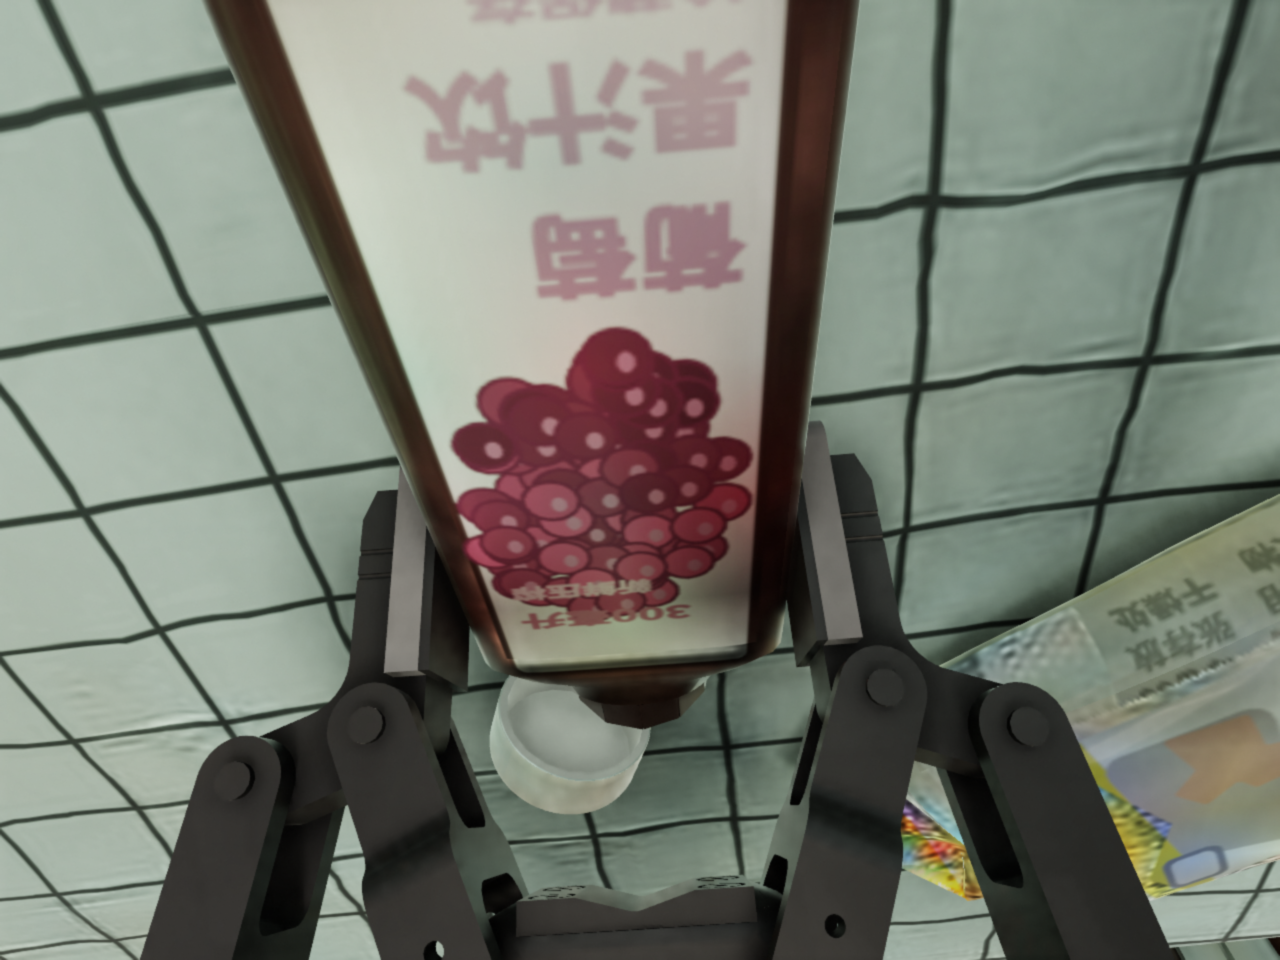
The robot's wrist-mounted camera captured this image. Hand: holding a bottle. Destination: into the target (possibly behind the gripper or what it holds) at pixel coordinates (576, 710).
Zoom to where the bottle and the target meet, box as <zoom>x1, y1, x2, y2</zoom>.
<zoom>410, 210, 1160, 960</zoom>
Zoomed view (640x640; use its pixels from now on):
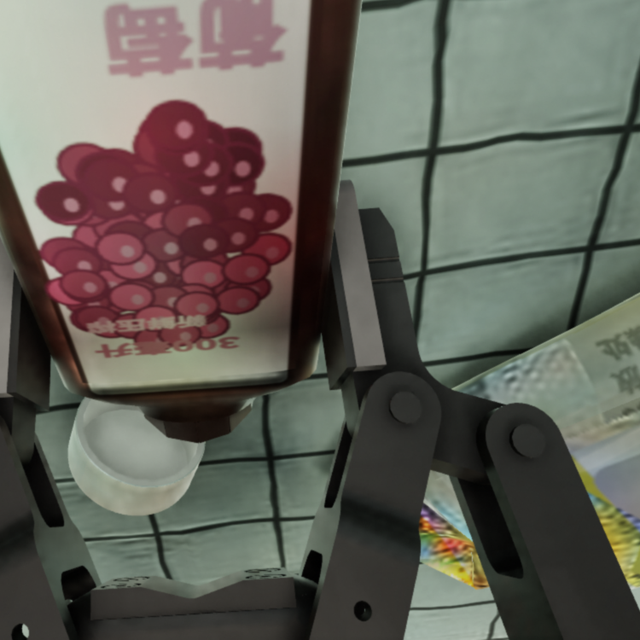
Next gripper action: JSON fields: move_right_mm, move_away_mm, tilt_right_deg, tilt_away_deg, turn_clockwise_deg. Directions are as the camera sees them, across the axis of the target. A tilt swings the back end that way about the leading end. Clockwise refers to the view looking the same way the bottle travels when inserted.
{"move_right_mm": -10.2, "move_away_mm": -3.0, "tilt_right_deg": 15, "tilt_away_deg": 18, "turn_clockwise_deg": 0}
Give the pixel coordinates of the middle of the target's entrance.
(141, 427)
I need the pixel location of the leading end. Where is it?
(196, 387)
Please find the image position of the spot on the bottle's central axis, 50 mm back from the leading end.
(180, 267)
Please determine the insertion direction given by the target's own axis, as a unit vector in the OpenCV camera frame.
[-0.27, 0.80, 0.54]
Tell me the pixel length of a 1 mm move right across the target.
3.6
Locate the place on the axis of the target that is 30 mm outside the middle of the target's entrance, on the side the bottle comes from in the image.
(167, 353)
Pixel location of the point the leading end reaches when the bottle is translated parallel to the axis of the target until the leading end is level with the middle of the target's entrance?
(178, 433)
